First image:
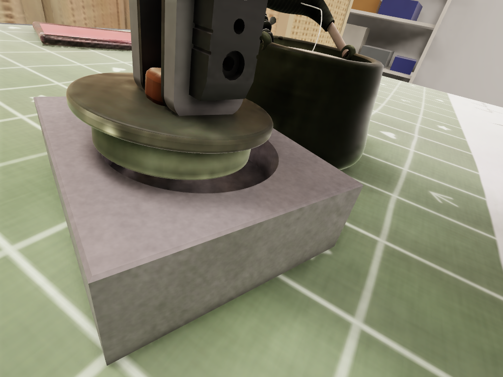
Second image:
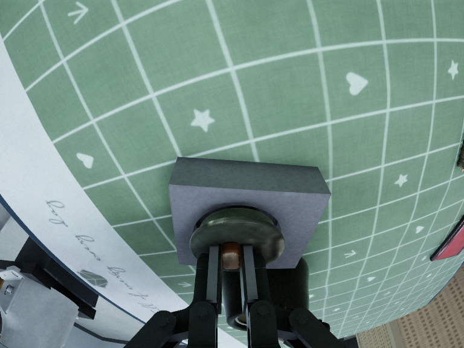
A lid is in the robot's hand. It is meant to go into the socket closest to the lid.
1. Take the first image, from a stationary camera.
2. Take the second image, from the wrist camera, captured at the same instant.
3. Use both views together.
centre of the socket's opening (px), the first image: [195, 143]
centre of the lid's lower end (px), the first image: [176, 142]
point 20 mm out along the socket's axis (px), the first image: [199, 85]
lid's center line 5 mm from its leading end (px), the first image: [178, 128]
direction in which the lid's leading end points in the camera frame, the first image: [-0.23, 0.84, 0.50]
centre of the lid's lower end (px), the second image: [237, 232]
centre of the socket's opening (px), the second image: [237, 237]
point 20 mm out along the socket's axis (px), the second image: [237, 261]
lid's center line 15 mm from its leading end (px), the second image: [237, 251]
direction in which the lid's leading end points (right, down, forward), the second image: [0.00, -0.64, 0.77]
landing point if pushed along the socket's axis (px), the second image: [237, 230]
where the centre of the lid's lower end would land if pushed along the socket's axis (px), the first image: [176, 147]
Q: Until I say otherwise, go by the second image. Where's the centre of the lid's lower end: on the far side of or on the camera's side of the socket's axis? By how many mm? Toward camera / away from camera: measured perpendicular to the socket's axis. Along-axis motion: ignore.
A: 7.3 mm to the camera's side
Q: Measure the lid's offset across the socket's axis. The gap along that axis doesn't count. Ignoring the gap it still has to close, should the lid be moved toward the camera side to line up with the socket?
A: No
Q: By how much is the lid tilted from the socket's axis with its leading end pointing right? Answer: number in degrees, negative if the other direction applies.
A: 0.2
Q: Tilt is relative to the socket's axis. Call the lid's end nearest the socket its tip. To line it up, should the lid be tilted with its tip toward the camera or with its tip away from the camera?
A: Tilt it 3.8° with its tip away from the camera.
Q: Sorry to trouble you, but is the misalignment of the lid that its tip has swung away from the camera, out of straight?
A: No
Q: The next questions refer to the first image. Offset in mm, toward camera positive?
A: 3.9 mm
